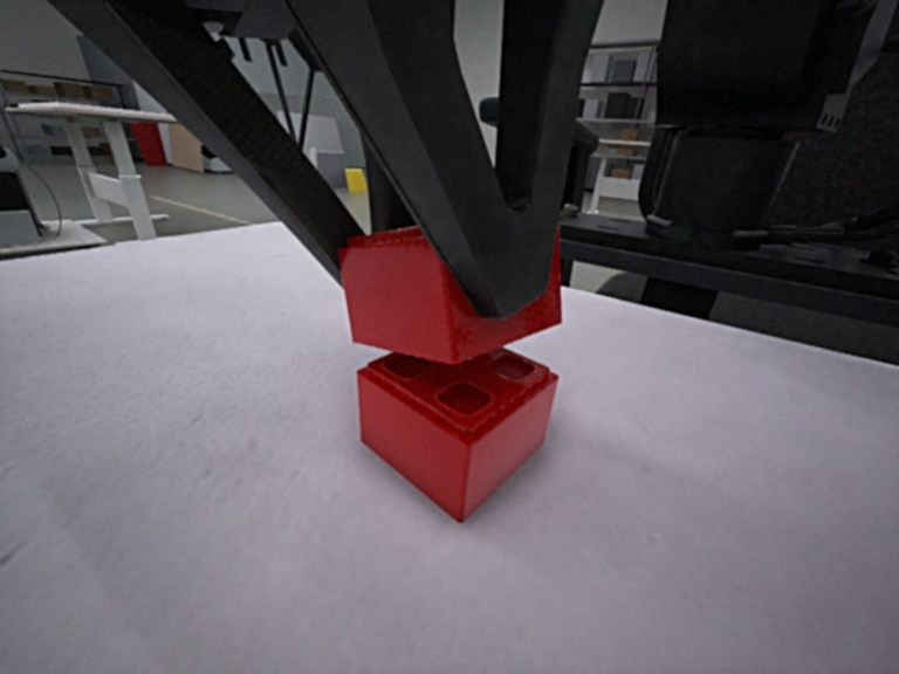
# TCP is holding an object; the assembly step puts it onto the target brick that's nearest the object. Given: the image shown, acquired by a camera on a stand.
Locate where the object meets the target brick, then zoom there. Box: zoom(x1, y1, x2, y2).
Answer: zoom(290, 180, 680, 570)
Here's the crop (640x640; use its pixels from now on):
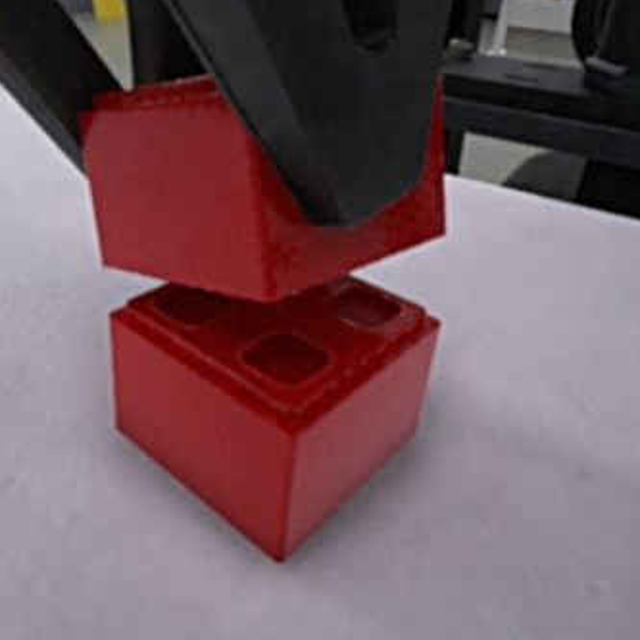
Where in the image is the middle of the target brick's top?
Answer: [278, 304]
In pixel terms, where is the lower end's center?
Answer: [271, 251]
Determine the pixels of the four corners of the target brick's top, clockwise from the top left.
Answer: [118, 300], [269, 236], [433, 308], [293, 412]
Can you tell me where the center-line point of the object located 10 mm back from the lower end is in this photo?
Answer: [263, 171]
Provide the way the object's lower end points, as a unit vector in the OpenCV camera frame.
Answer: [0.10, 0.97, 0.23]
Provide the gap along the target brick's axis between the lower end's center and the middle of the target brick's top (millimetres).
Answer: 6.7 mm
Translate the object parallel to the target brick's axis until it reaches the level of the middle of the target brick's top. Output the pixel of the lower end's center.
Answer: [268, 297]
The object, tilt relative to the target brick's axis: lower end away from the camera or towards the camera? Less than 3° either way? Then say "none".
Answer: Towards
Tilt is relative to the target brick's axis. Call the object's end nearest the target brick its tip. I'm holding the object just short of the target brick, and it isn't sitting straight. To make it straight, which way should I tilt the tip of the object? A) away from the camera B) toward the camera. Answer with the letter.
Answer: A
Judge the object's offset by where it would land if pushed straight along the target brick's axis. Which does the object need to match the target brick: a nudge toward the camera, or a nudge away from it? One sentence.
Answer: It needs a nudge toward the camera.
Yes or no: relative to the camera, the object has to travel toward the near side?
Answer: Yes
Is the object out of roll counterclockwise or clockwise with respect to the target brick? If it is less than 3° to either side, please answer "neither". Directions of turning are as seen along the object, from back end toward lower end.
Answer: Clockwise
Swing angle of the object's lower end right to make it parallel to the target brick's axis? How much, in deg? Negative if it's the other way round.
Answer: -10
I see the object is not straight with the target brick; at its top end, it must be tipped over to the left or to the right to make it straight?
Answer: It must be tipped to the right.
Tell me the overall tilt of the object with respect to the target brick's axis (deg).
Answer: 17°
